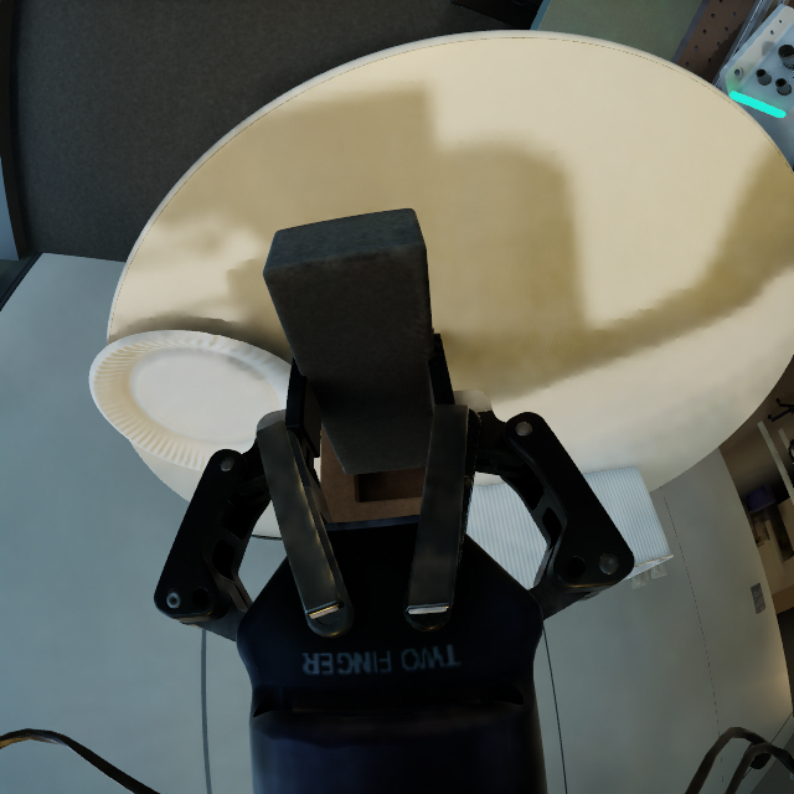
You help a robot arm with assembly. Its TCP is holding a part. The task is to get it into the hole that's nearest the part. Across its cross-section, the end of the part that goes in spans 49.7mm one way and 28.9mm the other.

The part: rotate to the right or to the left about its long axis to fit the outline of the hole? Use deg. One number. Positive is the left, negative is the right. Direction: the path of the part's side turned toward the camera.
1

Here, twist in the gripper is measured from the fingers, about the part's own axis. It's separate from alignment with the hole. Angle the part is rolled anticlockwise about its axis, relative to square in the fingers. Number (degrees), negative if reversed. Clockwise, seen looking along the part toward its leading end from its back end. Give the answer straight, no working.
1

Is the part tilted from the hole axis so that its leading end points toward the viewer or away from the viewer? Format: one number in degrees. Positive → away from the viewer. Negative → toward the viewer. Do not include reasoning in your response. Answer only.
-3

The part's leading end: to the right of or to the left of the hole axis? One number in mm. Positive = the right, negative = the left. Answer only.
-0.9

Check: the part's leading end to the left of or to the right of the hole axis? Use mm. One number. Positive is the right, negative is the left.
-0.9

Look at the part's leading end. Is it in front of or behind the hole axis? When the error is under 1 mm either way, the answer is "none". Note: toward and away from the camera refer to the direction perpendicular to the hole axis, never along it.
Behind

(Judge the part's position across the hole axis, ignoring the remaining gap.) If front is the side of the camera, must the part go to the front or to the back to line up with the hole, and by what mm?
To the front, 2.3 mm.

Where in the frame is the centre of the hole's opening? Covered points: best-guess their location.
x=397, y=475

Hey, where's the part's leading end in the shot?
x=390, y=448

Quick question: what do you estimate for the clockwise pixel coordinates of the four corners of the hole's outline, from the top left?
x=353, y=456, x=437, y=446, x=444, y=494, x=354, y=503

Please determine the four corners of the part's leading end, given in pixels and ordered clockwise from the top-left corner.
x=344, y=432, x=431, y=421, x=439, y=465, x=345, y=477

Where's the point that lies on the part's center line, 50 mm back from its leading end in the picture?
x=376, y=388

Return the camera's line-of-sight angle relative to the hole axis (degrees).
25°

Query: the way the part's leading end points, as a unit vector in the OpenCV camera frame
[0.10, 0.62, 0.78]

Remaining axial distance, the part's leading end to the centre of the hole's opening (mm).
28.7 mm

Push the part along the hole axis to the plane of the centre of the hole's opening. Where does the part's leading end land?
x=395, y=471
